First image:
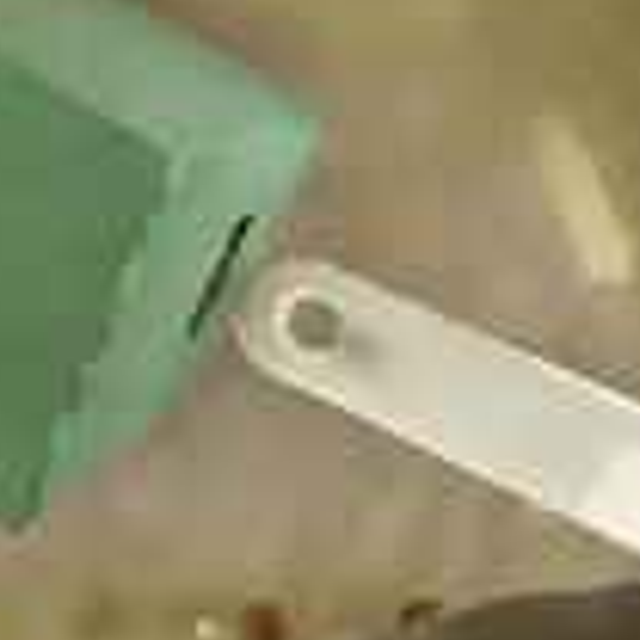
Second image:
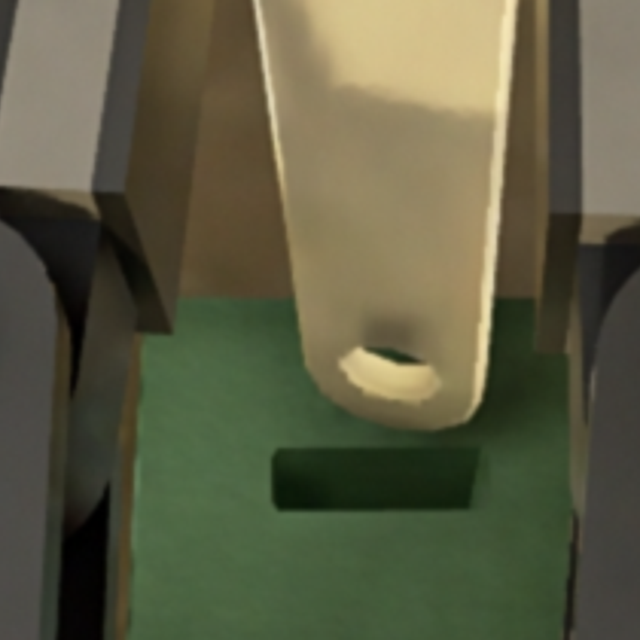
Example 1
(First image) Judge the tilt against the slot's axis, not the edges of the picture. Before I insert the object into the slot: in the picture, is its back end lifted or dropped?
Lifted

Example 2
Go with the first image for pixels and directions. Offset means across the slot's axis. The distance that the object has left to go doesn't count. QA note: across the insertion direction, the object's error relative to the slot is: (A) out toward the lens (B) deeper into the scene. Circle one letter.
B

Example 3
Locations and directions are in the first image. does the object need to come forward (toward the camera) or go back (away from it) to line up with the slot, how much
forward, 5.1 mm
